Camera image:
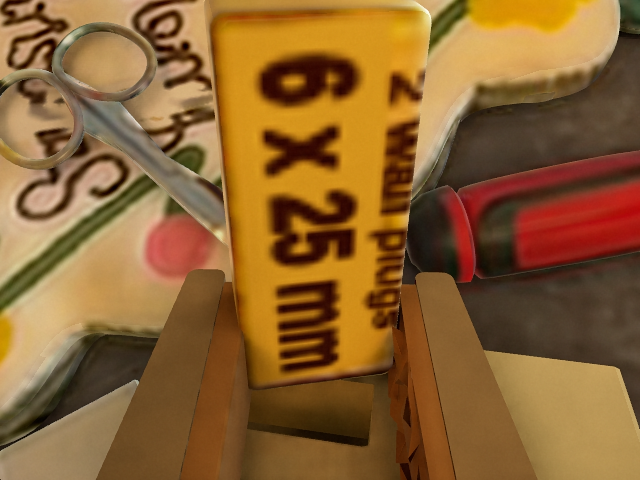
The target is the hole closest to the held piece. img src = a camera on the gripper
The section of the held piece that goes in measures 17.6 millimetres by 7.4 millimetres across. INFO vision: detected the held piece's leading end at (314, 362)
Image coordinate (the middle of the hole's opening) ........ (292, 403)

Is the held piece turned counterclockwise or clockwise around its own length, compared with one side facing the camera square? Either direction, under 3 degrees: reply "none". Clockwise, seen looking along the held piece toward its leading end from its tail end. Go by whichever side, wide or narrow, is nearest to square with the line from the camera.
Counterclockwise
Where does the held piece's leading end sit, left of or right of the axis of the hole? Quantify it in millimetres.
Right, 3 mm
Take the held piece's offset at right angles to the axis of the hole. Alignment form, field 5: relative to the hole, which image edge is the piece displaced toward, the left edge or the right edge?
Right edge
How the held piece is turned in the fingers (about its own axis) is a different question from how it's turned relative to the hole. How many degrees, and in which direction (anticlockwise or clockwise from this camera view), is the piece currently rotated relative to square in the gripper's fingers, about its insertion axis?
11°, anticlockwise
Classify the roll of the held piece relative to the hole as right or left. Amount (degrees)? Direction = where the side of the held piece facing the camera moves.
Right, 20 degrees
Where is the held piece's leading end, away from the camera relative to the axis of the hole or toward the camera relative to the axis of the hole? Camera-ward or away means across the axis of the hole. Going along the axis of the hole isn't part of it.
Away
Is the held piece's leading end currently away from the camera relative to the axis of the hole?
Yes
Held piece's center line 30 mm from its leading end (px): (318, 132)
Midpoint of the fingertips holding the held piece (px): (319, 318)
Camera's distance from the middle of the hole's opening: 7.1 cm
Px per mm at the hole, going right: 8.5
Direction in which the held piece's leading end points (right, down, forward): [-0.02, 0.81, 0.59]
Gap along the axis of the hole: 3 mm
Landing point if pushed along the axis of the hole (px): (314, 380)
